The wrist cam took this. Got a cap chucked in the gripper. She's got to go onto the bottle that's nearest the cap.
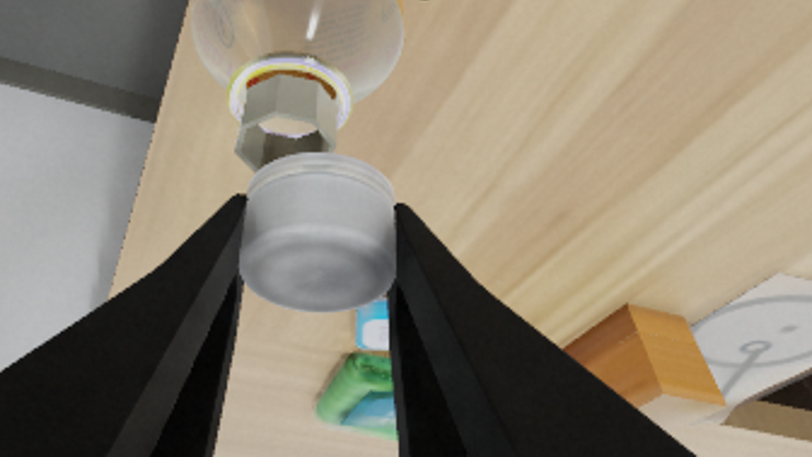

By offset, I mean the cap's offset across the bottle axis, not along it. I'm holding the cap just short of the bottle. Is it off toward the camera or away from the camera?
It's off toward the camera.
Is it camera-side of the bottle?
Yes.
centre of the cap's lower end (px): (320, 200)
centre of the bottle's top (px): (285, 148)
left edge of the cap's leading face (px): (246, 195)
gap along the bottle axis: 16.8 mm
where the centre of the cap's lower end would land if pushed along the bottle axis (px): (323, 137)
